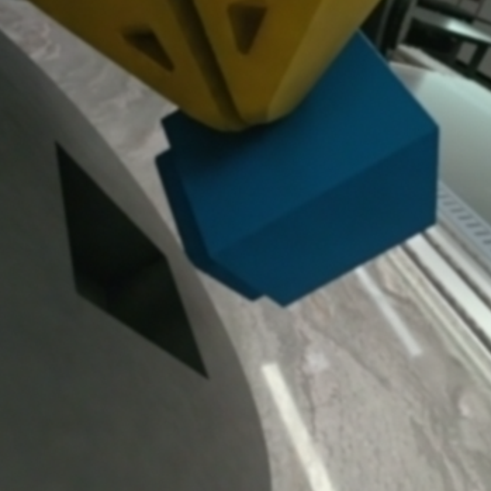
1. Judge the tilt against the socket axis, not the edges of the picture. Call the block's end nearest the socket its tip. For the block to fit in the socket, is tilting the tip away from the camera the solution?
No
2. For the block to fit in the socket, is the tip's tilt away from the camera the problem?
Yes
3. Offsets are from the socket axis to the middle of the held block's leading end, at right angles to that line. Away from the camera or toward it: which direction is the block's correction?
Toward the camera.
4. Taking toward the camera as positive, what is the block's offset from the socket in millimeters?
-5.0 mm
